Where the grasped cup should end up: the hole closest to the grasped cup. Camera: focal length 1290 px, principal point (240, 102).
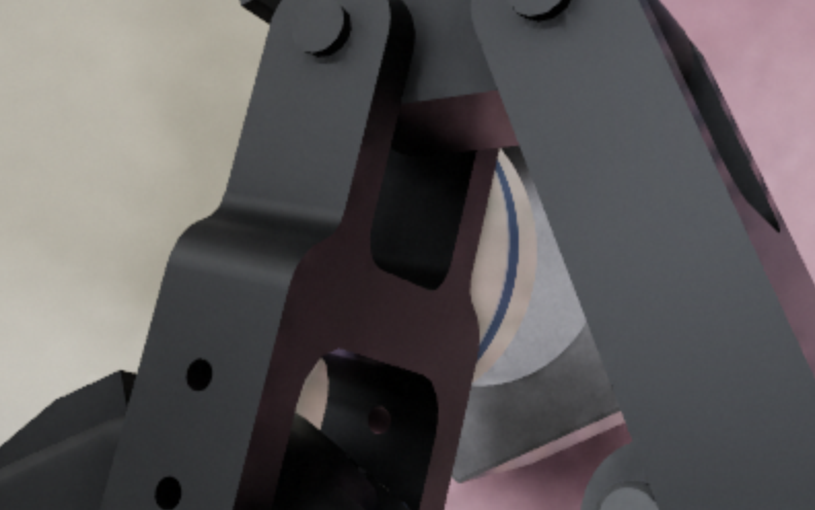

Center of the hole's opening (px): (470, 246)
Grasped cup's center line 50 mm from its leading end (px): (228, 220)
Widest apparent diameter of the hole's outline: 274 px
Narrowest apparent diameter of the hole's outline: 256 px
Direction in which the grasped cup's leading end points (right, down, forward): [0.53, 0.18, 0.83]
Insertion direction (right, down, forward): [0.53, 0.14, 0.84]
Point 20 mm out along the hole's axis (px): (432, 242)
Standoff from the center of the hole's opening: 67.4 mm
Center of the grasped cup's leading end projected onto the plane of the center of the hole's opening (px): (527, 265)
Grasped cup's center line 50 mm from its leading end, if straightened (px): (228, 236)
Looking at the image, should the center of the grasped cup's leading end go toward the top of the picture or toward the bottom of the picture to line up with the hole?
Up
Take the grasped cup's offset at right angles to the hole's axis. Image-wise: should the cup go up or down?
Up
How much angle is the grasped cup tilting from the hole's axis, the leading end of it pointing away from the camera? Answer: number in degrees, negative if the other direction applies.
0
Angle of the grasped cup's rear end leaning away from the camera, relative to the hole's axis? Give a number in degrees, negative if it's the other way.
0
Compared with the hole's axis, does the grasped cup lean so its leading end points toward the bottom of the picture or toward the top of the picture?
Down
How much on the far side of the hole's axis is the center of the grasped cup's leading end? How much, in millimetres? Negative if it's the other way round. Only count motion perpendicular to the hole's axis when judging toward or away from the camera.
-13.1
